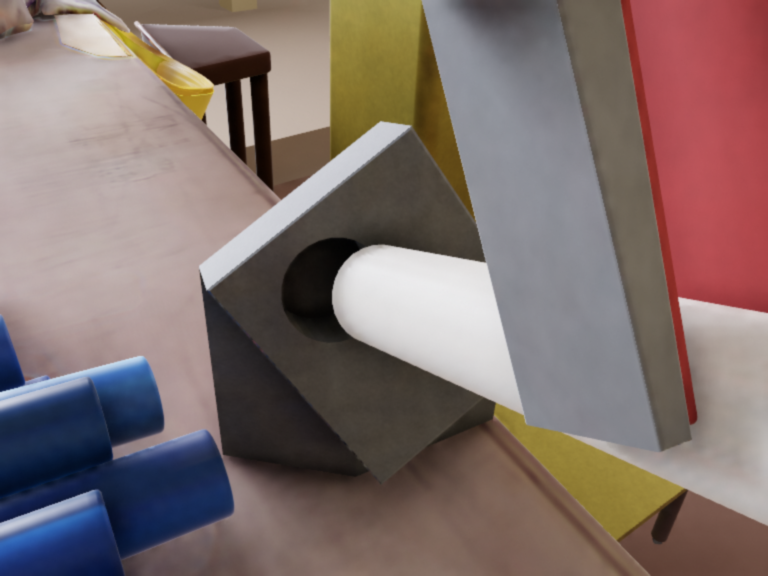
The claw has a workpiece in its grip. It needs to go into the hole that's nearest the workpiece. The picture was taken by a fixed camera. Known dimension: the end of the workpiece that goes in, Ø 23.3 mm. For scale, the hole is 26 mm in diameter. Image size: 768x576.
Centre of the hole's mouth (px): (335, 291)
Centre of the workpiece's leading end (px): (375, 293)
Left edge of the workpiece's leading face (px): (330, 299)
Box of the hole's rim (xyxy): [281, 237, 386, 342]
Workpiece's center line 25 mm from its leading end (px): (430, 310)
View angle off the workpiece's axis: 29 degrees
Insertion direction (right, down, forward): [-0.31, -0.25, 0.92]
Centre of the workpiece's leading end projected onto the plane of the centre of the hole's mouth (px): (368, 287)
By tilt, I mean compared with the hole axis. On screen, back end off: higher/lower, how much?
Higher, 6°
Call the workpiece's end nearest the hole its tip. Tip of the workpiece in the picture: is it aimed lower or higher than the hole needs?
lower
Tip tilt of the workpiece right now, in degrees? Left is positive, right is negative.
+10°
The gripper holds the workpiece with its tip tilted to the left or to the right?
The tip is tilted to the left.
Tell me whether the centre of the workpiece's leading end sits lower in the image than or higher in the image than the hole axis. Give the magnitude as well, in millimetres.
0.2 mm higher
